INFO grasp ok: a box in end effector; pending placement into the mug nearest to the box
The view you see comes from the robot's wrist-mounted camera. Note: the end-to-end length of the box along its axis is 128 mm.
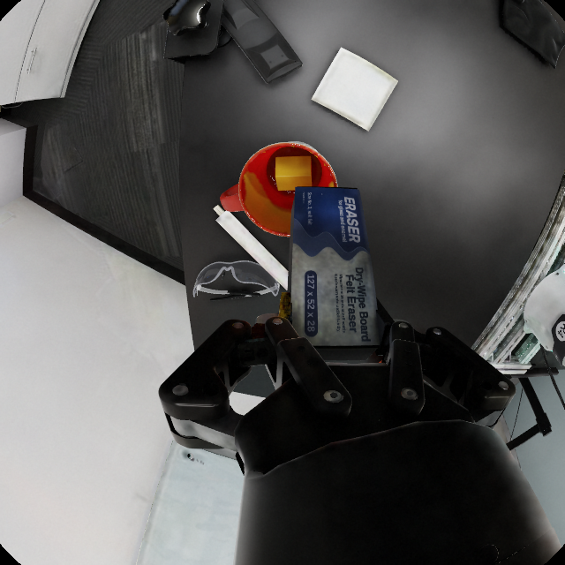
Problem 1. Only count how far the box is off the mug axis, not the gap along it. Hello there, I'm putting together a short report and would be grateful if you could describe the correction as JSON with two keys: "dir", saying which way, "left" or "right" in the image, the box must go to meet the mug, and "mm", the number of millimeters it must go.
{"dir": "left", "mm": 31.6}

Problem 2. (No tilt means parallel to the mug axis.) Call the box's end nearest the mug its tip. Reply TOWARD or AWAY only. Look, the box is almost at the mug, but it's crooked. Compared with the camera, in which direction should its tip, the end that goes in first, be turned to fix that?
AWAY

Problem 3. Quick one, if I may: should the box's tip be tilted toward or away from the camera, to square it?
Away

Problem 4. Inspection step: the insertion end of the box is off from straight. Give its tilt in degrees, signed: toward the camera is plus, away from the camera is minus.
24°

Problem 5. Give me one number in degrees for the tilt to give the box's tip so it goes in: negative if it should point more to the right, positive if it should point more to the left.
-6°
